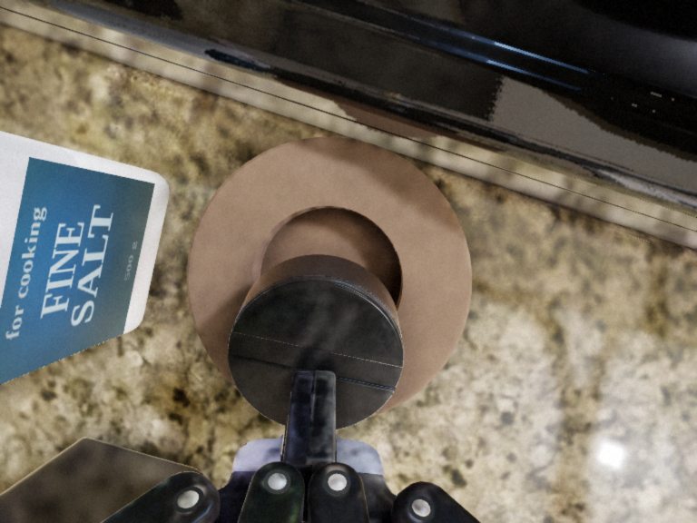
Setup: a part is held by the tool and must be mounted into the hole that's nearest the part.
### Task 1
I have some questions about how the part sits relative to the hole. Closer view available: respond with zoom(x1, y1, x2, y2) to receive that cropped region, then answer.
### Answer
zoom(120, 110, 530, 520)
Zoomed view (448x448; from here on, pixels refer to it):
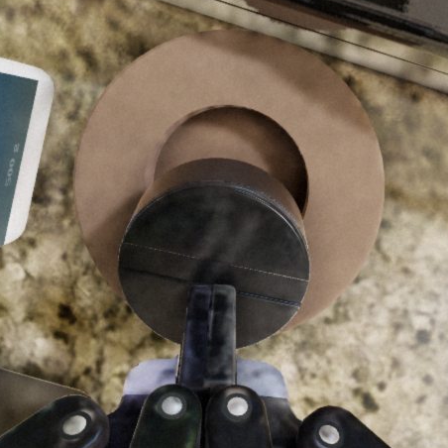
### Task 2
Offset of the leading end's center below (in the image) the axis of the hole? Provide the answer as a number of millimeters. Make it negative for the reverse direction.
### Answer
15
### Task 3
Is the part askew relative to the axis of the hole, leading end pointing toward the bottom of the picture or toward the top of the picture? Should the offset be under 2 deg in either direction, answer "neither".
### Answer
Up
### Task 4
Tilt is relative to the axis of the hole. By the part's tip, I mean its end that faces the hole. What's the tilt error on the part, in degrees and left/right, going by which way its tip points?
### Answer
3° left
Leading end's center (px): (218, 237)
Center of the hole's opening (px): (225, 188)
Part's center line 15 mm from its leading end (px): (215, 262)
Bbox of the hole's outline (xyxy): [144, 105, 308, 270]
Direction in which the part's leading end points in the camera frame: [0.01, -0.37, 0.93]
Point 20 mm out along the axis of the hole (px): (218, 195)
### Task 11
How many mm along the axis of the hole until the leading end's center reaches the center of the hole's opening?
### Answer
Unclear when looking along the axis: probably 0 to 11 mm. A look from the side would help.
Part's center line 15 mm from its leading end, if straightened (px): (211, 247)
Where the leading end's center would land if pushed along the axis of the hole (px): (221, 231)
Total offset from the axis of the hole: 15 mm
